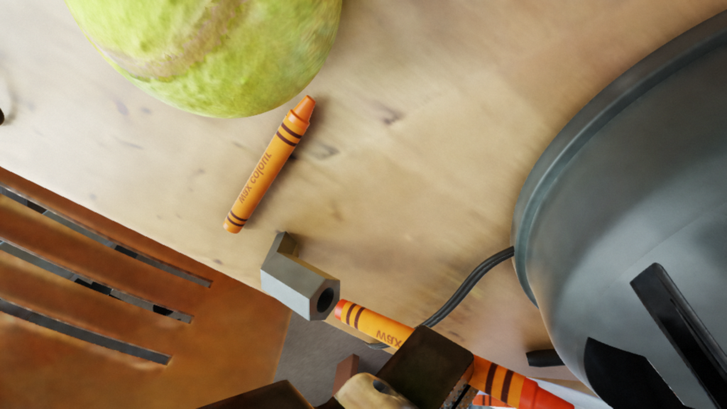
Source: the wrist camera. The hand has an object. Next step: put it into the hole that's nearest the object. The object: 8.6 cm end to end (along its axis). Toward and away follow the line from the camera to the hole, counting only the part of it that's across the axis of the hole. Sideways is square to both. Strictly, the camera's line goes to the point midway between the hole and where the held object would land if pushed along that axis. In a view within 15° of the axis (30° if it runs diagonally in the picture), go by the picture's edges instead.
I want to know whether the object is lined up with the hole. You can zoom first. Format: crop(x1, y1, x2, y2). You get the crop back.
crop(290, 250, 420, 380)
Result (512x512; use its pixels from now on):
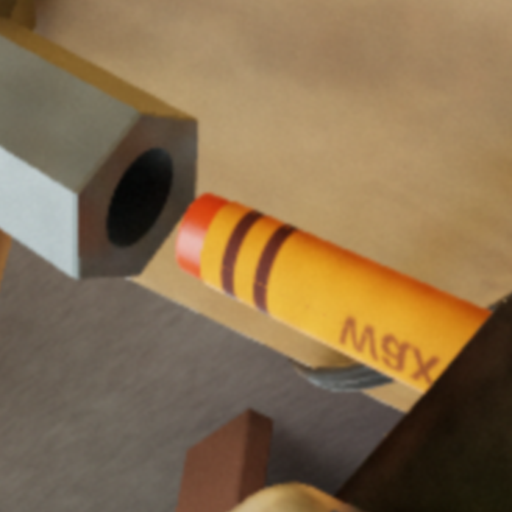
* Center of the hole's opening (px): (140, 197)
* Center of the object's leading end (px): (194, 230)
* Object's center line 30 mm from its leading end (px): (418, 334)
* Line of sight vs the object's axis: 51 degrees
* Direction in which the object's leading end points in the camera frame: [-0.75, -0.12, 0.64]
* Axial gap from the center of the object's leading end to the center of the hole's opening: 8.7 mm
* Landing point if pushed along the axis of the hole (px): (137, 196)
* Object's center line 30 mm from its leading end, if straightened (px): (423, 368)
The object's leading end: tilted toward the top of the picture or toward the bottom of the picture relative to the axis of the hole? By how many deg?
Down, 5 degrees
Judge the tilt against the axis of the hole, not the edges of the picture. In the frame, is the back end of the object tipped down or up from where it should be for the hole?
up
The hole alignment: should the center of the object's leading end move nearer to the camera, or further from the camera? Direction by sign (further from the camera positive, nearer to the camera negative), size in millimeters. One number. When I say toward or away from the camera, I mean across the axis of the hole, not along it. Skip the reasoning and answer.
0.6
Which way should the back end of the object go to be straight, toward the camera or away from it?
Away from the camera, by 8°.
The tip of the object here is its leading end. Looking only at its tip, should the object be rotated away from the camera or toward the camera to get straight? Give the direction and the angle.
Toward the camera, 8°
